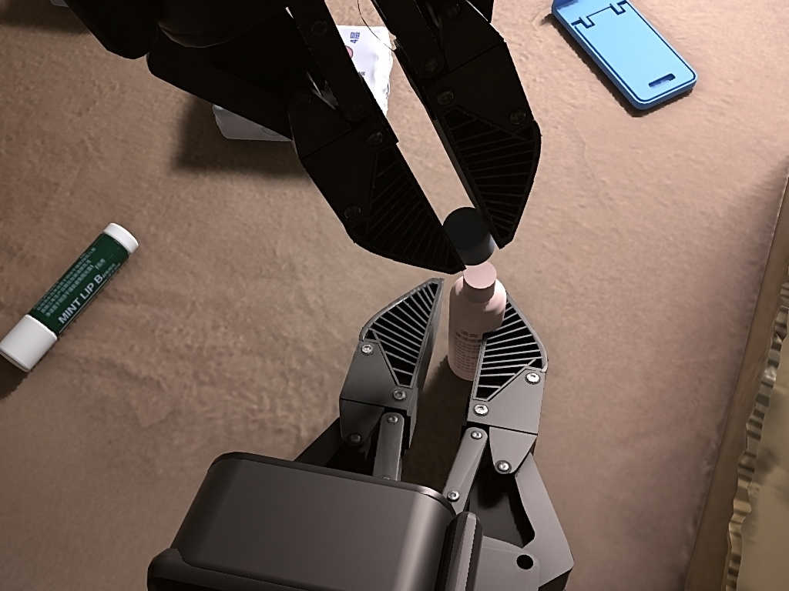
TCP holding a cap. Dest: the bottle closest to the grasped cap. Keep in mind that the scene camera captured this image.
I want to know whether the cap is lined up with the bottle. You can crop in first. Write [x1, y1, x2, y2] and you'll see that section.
[430, 180, 550, 300]
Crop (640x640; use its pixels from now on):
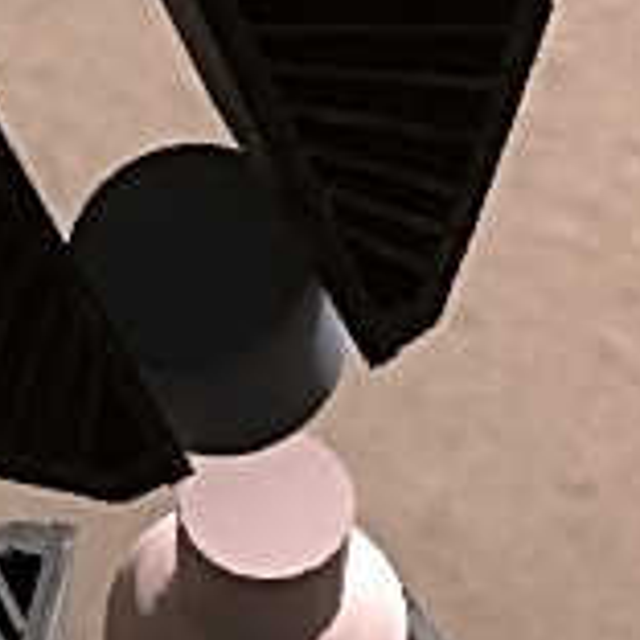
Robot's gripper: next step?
Tilt the cap's upper end 13° to the right and 8° away from the viewer, pivoting on its leading end. Shift the cap 2.9 mm to the right and 2.4 mm toward the viewer. Then push it straight on.
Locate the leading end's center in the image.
(231, 353)
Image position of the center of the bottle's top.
(266, 501)
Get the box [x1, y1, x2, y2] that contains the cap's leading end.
[114, 244, 350, 463]
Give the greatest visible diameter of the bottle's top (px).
176 px
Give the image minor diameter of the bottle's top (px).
150 px
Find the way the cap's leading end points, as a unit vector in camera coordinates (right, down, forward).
[0.27, 0.36, 0.89]
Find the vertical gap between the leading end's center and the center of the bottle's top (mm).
14.1 mm
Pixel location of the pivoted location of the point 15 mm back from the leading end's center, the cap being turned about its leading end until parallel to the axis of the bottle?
(240, 221)
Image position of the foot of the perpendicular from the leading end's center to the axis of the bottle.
(275, 388)
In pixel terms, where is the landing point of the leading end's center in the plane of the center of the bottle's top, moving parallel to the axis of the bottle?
(224, 466)
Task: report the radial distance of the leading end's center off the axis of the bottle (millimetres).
3.8 mm
